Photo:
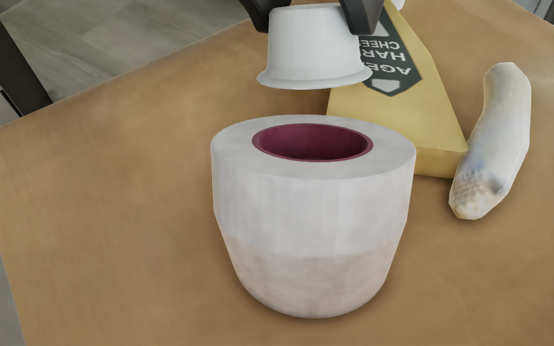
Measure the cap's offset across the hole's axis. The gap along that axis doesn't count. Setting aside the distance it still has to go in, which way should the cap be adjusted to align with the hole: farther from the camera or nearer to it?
Farther

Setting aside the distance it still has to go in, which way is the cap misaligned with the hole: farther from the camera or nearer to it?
Nearer

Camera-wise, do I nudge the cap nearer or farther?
farther

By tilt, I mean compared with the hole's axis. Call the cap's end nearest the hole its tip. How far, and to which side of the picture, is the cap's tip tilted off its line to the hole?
5° to the right

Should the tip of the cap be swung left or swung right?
It should be swung left.
